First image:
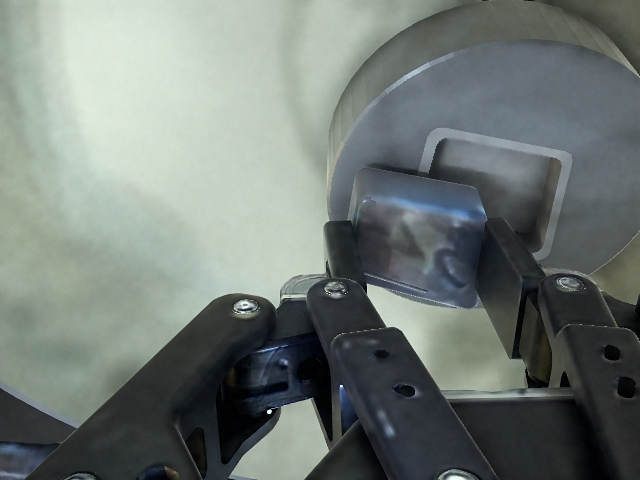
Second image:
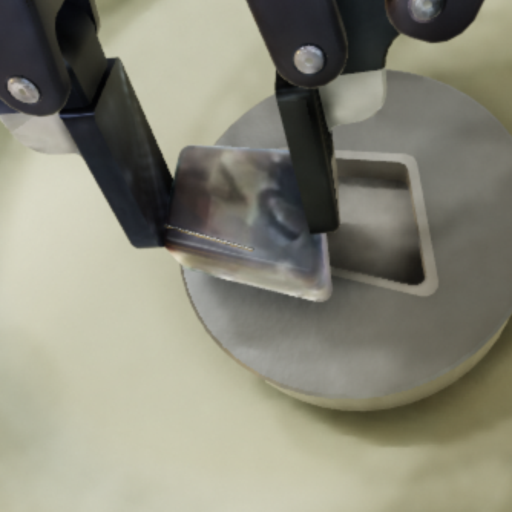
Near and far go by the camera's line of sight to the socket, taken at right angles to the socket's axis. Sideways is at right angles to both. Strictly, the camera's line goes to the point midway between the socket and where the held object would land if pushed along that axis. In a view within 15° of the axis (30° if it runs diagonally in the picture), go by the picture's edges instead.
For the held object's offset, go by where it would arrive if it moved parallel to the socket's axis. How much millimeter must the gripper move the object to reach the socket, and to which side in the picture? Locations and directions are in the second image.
23 mm to the right
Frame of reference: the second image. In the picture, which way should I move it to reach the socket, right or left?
right
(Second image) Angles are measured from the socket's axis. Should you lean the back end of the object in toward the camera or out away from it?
toward
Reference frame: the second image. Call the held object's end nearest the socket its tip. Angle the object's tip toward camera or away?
away
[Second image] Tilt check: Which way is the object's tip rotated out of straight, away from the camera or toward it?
The tip is rotated 3° toward the camera.
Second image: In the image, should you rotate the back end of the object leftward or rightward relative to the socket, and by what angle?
Leftward, 2°
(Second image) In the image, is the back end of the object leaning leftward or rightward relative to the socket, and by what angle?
Rightward, 2°
